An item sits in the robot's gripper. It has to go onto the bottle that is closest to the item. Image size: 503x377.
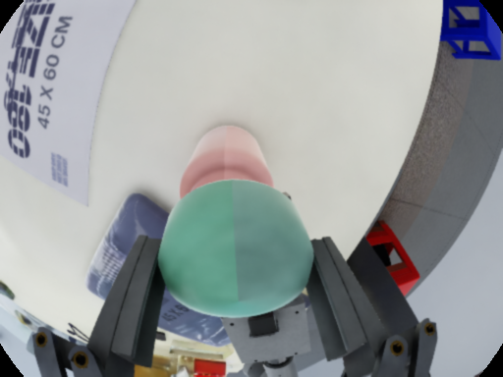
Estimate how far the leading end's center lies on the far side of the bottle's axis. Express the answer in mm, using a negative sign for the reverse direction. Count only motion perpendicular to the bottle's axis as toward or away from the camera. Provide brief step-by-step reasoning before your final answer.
Leading end at x=234, y=235, bottle at x=226, y=213
Gap along the axis ≈ 32.8 mm
Pushed straight on, it lands at x=233, y=202
Its miss has a component of 10.3 px nearer to the camera
Scale that way ≈ 1.19 px/mm
Offset = 10.3 / 1.19 = 8.7 mm
Answer: -8.7

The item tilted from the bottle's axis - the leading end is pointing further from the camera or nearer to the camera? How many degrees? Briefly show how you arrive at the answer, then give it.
Leading end at x=234, y=235
30 mm back along its center line: x=237, y=280
If it were straight, that would be at x=237, y=280
The difference has a component of 0.1 px further from the camera
At about 1.27 px/mm, that's 0.1 / 1.27 = 0.1 mm
Its tail end leans asin(0.1 / 30) = 0° that way
Answer: 0 degrees
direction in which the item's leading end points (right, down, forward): [-0.10, -0.49, 0.87]
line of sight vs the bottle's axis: 36 degrees
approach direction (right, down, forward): [-0.09, -0.48, 0.87]
